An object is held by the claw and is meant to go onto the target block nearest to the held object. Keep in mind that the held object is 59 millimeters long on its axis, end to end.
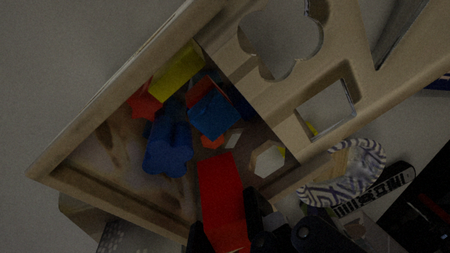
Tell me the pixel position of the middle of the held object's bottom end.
(218, 168)

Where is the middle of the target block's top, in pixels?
(212, 139)

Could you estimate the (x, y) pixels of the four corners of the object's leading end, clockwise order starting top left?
(195, 161), (230, 150), (238, 175), (206, 185)

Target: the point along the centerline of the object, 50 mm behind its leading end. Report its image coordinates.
(229, 224)

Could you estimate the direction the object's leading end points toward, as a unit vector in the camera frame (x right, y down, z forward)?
[-0.18, -0.52, 0.84]

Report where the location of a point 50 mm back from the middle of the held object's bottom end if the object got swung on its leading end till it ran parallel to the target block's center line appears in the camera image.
(229, 224)

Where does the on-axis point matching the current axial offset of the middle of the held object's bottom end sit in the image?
(219, 175)

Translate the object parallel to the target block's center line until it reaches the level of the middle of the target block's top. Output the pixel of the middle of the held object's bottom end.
(211, 133)

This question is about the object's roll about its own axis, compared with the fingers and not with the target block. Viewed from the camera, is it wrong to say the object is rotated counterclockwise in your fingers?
Yes

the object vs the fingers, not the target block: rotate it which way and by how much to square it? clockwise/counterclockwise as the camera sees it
counterclockwise, 25°

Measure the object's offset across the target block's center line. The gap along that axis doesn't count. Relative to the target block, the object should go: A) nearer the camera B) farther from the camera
B

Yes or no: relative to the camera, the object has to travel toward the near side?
No

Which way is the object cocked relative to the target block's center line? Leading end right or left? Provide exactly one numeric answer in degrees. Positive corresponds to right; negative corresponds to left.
-1
